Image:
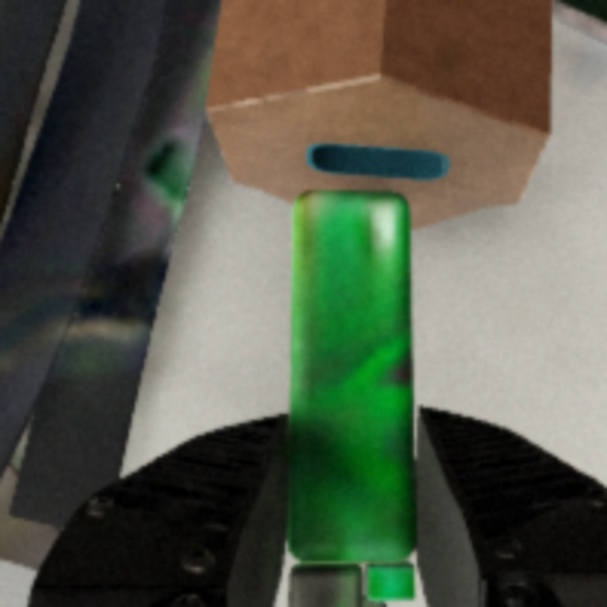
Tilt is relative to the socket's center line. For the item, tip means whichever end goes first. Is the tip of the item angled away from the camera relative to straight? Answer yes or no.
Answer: no

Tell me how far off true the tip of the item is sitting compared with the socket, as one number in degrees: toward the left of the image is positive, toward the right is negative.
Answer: 4°

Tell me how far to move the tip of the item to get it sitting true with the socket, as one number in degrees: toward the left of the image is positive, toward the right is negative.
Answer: -4°

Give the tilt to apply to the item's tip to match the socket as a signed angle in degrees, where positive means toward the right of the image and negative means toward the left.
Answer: +4°

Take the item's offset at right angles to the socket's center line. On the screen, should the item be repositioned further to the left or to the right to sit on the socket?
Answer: It should be repositioned further to the right.

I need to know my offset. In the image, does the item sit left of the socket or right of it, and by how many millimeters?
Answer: Left of it, 5 mm

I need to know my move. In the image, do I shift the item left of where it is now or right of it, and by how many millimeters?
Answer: Right of it, 5 mm

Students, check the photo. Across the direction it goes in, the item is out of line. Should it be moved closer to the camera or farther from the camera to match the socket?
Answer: Closer
